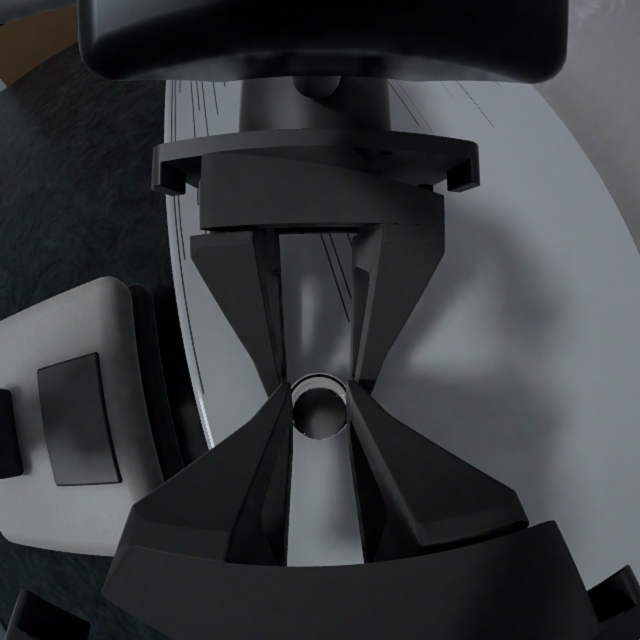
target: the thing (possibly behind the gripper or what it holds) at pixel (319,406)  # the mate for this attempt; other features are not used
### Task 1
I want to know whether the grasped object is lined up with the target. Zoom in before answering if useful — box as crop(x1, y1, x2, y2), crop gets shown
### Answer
crop(280, 340, 390, 450)
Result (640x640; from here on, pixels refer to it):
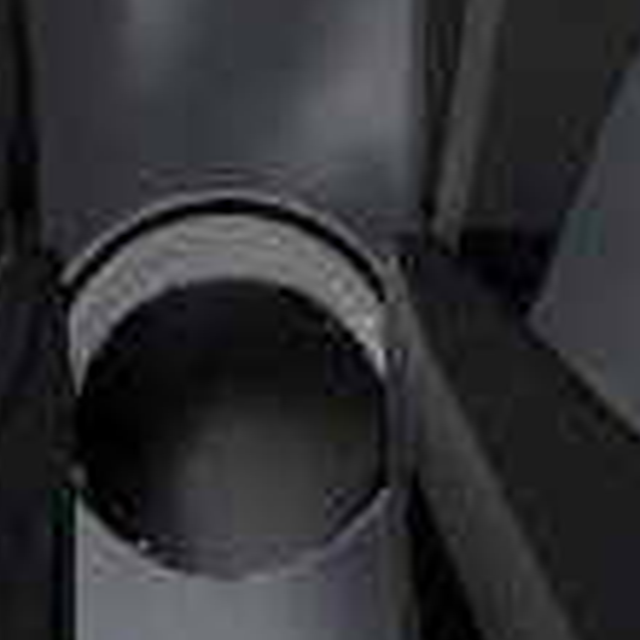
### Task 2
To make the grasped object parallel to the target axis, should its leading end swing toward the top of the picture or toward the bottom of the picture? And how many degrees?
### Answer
Unclear from this view: probably between 20 degrees up and 11 degrees down. I'd look again from closer, or from another side.
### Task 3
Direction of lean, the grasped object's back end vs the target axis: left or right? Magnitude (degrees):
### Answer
Hard to tell from this view: probably between 13 degrees left and 17 degrees right. A closer look or another angle would help.
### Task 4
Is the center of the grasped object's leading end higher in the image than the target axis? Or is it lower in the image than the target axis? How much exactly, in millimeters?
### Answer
2.3 mm lower
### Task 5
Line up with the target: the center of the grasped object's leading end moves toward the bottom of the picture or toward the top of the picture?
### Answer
Up
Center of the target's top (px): (228, 388)
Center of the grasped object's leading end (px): (230, 431)
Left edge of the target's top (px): (50, 387)
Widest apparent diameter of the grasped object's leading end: 309 px
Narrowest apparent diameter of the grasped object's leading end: 299 px
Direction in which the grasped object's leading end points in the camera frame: [0.00, 0.43, 0.90]
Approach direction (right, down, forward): [-0.02, 0.23, 0.97]
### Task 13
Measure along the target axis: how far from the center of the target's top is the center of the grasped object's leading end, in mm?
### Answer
Hard to tell from nearly end-on: roughly 7 to 22 mm. A side view would settle it.
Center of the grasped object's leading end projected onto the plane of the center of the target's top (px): (228, 420)
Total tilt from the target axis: 12 degrees
